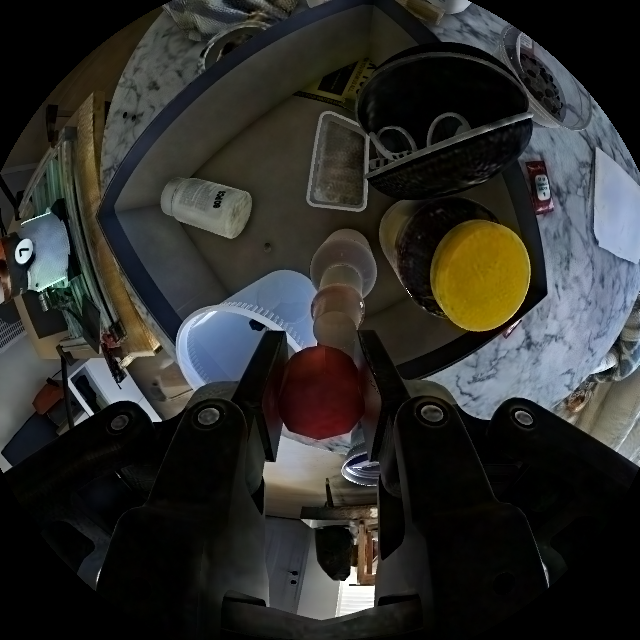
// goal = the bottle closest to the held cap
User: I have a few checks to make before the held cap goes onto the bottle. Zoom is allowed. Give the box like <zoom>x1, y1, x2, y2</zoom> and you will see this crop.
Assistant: <zoom>280, 260, 480, 460</zoom>
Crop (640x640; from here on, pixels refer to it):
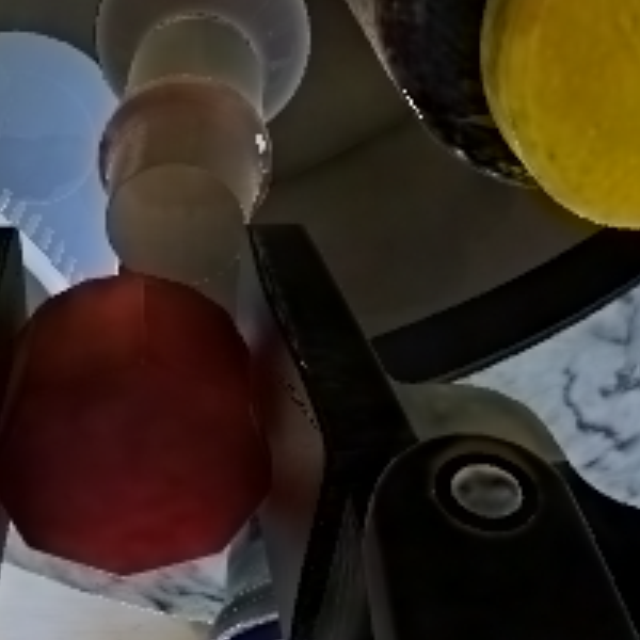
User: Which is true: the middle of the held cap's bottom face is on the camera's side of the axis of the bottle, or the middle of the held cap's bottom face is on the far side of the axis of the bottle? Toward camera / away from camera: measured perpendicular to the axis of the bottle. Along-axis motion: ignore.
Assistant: far side
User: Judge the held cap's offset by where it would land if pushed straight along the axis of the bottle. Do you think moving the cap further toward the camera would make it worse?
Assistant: No
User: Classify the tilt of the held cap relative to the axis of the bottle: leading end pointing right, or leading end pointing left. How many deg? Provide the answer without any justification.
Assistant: left, 7 degrees
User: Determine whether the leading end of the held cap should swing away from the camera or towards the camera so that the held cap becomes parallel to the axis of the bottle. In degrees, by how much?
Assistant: towards, 6 degrees
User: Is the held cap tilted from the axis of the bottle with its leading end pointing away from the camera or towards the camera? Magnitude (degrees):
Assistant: away, 6 degrees
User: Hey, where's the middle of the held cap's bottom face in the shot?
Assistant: (129, 383)
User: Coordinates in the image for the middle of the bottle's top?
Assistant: (175, 228)
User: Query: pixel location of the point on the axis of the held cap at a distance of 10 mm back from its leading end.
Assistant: (130, 449)
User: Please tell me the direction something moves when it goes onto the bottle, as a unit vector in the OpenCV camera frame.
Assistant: [0.13, -0.45, 0.88]
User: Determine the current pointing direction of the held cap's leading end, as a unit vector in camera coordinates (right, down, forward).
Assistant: [-0.01, -0.37, 0.93]
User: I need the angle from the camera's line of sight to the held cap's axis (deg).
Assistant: 36 degrees
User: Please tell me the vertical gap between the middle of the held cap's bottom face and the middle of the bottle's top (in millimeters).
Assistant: 28.3 mm
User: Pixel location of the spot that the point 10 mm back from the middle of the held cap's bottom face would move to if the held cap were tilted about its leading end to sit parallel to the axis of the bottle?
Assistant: (114, 456)
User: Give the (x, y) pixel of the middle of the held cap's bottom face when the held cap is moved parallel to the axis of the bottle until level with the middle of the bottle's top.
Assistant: (158, 238)
